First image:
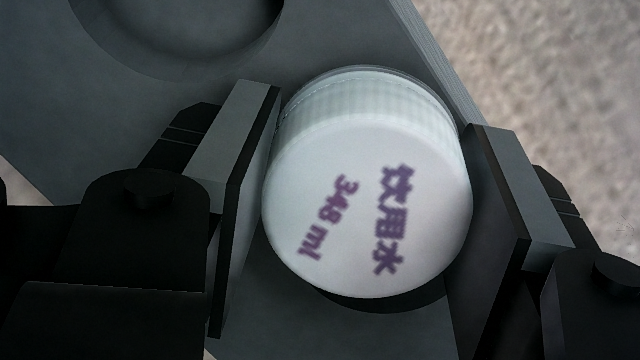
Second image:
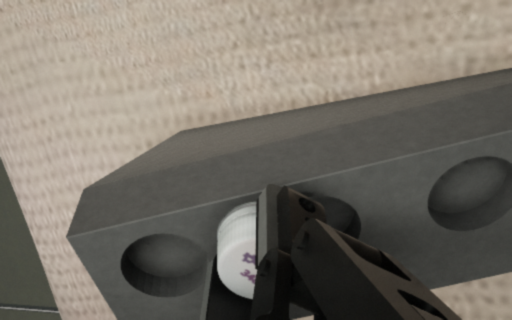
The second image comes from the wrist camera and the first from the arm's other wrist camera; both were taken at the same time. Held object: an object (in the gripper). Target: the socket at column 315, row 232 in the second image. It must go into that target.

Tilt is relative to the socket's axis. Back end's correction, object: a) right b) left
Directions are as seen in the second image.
a
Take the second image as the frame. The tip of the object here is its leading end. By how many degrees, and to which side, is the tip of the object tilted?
4° to the right
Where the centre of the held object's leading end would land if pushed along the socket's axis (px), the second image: (259, 227)
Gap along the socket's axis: 3.9 mm
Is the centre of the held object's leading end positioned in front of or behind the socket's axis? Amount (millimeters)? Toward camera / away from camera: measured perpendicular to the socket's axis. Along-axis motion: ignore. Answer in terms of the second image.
In front, 6.8 mm
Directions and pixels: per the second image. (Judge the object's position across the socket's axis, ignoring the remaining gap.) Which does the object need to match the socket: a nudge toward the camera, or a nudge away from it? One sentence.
It needs a nudge away from the camera.
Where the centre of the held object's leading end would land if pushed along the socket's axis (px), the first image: (364, 144)
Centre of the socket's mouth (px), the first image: (383, 245)
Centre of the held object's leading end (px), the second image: (259, 234)
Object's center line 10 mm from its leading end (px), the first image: (363, 183)
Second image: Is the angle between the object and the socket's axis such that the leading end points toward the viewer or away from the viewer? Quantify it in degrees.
Away, 1 degree
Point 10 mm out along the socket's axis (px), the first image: (385, 280)
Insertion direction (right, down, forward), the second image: [-0.06, -0.55, 0.83]
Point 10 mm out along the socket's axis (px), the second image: (320, 250)
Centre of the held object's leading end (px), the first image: (364, 155)
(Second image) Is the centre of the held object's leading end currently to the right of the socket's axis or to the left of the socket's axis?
Left
